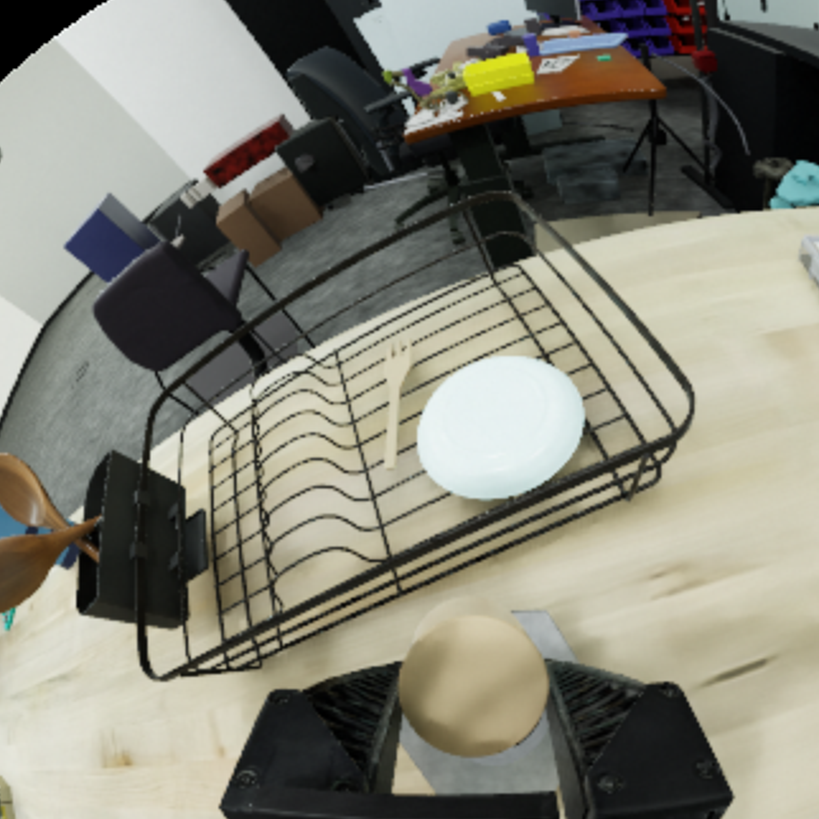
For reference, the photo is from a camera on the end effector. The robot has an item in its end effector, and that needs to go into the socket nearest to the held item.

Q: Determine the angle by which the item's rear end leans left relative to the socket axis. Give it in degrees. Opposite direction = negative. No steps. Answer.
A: -0.6
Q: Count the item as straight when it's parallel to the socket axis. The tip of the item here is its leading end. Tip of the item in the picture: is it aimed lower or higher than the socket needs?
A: higher
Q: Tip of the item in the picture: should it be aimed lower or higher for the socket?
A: lower
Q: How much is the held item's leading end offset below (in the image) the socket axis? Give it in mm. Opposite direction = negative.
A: -33
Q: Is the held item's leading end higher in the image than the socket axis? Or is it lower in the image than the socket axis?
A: Higher
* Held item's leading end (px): (469, 653)
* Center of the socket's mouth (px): (494, 711)
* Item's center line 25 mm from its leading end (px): (471, 667)
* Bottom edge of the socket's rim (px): (494, 765)
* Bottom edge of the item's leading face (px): (469, 708)
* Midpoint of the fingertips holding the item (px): (473, 657)
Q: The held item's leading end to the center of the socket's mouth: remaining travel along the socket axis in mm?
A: Hard to tell when looking along the axis: roughly 1 to 28 mm. A side view would help.
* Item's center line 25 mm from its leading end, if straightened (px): (470, 659)
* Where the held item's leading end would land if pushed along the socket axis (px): (469, 651)
